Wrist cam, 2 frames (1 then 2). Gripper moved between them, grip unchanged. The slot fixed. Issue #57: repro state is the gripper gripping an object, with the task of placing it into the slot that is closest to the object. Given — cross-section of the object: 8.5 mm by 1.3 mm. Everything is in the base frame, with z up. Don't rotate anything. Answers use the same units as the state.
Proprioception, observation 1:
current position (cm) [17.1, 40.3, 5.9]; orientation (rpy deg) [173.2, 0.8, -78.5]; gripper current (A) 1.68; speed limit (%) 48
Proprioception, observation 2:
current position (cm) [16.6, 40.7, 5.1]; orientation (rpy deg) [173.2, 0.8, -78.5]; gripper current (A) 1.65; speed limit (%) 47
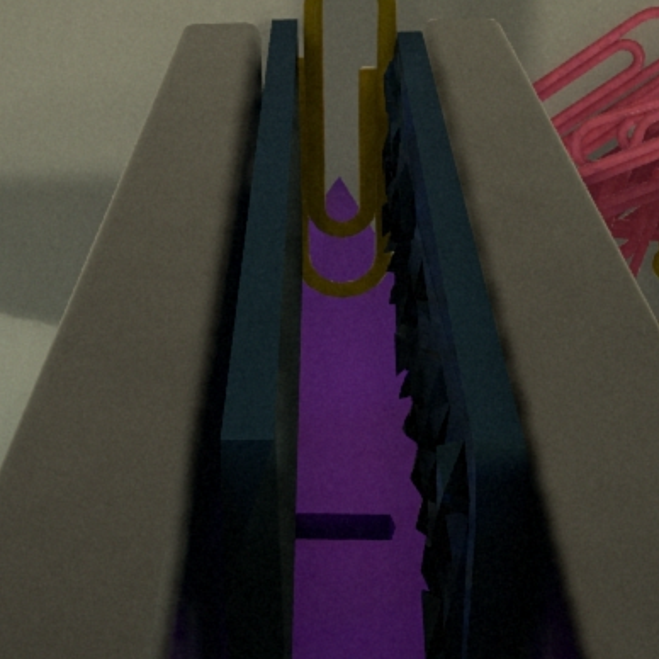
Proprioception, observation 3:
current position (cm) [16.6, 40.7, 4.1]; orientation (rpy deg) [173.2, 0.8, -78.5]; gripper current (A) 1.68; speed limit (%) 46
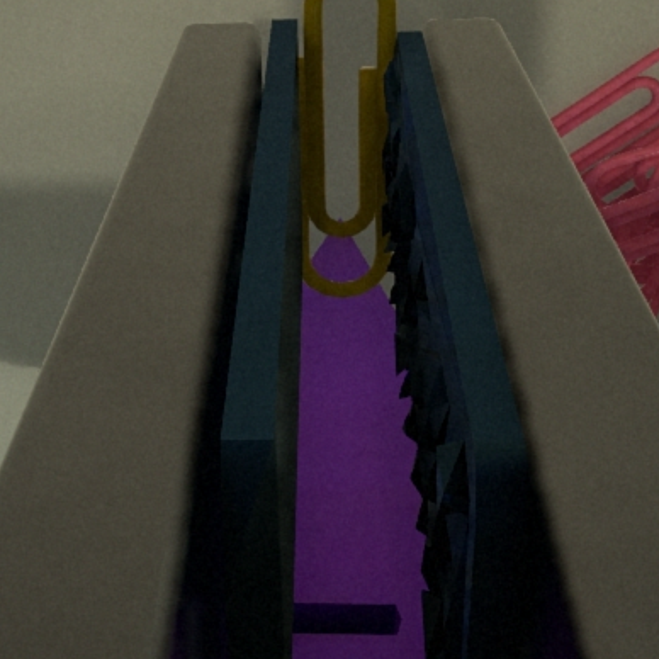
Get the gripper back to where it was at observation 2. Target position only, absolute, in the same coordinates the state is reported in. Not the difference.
[16.6, 40.7, 5.1]
